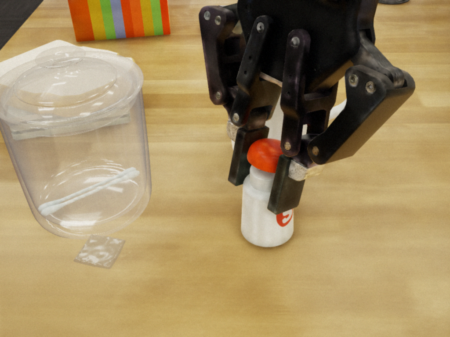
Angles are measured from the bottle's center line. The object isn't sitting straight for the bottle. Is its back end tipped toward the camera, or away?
Away

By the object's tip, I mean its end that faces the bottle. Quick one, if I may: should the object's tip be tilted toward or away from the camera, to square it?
Away

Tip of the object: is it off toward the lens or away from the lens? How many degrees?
Toward the lens, 9°

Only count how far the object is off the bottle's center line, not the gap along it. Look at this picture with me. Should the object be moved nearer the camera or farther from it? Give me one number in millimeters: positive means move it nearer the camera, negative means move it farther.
+1.7 mm

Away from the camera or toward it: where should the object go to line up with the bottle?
Toward it

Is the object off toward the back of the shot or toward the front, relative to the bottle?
Toward the back

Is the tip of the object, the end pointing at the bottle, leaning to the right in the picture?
No

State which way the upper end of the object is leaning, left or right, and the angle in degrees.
Right, 10 degrees

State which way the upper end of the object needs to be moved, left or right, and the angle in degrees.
Left, 10 degrees

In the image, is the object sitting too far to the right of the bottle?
Yes

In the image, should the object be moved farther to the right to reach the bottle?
No

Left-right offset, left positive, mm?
-1.7 mm
